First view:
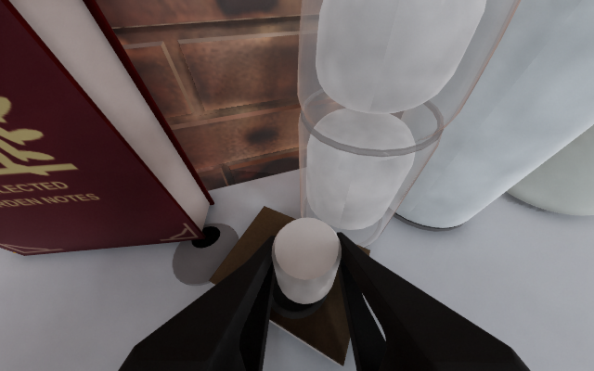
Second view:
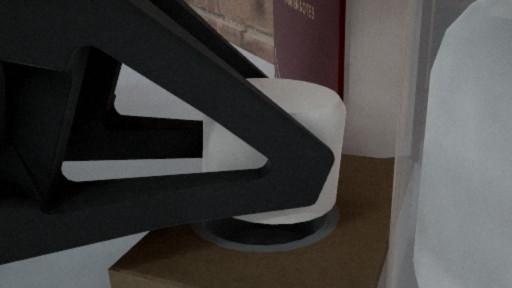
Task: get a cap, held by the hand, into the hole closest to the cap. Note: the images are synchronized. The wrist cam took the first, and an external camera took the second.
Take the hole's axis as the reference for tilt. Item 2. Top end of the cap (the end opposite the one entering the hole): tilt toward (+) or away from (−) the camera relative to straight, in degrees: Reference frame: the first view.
-4°
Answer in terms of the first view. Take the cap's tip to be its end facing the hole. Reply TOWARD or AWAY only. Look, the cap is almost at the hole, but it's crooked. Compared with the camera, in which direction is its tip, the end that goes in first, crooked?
TOWARD
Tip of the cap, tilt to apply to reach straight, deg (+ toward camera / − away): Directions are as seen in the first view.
-4°
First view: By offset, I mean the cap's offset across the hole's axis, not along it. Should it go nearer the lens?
Yes
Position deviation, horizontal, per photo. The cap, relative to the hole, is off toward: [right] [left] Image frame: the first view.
Right
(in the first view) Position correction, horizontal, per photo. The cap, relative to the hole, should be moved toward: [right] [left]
Left
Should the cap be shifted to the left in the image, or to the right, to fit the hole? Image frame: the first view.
It should be shifted to the left.
